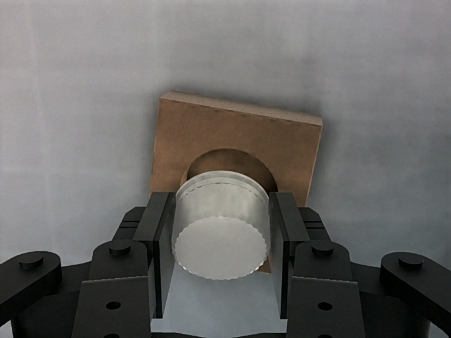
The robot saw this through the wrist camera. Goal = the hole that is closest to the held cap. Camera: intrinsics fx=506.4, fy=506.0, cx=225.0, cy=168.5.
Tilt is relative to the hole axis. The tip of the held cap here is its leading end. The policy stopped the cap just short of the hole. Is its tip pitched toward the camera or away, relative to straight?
Its tip is pitched toward the camera.

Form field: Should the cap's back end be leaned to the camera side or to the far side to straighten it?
The back end should be leaned 14.2° to the camera side.

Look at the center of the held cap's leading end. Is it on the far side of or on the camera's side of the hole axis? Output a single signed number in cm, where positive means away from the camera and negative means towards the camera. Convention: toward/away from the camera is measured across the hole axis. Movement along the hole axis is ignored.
0.04

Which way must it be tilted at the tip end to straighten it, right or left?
right
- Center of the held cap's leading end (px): (222, 210)
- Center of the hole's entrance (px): (228, 196)
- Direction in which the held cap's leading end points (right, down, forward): [0.01, -0.57, 0.82]
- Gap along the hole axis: 1.22 cm
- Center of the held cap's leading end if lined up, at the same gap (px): (223, 209)
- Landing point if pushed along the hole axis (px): (227, 197)
